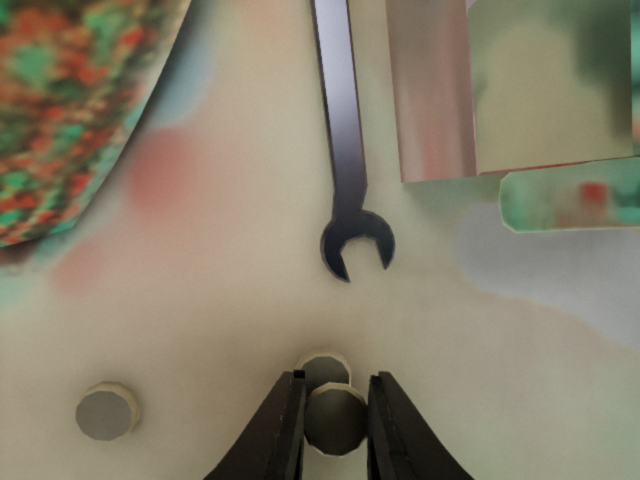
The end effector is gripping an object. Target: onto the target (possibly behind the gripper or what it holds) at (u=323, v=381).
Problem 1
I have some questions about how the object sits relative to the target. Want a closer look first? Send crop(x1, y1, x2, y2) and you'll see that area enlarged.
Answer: crop(260, 320, 420, 480)
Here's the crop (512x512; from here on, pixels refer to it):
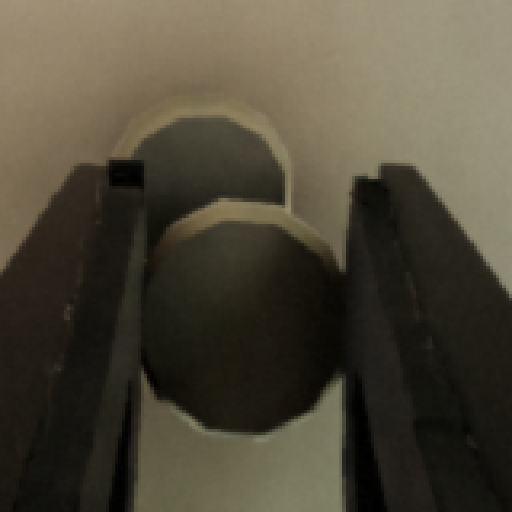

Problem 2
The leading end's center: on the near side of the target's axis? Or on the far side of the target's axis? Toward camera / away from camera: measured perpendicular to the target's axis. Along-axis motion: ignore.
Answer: far side

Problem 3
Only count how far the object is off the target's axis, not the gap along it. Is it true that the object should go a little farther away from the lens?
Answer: No

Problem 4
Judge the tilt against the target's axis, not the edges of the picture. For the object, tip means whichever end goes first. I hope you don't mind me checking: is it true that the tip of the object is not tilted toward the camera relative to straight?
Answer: Yes

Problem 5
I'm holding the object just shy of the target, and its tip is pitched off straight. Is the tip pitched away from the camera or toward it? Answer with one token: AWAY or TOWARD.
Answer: AWAY

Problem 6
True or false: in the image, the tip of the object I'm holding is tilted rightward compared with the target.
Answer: True

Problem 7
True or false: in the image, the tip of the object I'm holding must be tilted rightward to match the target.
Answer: False
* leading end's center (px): [242, 307]
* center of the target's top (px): [202, 196]
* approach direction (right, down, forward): [-0.09, -0.12, 0.99]
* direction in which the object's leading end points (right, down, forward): [0.03, 0.14, 0.99]
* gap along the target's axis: 14.2 mm
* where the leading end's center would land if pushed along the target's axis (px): [221, 216]
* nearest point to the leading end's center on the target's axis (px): [220, 285]
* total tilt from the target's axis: 16°
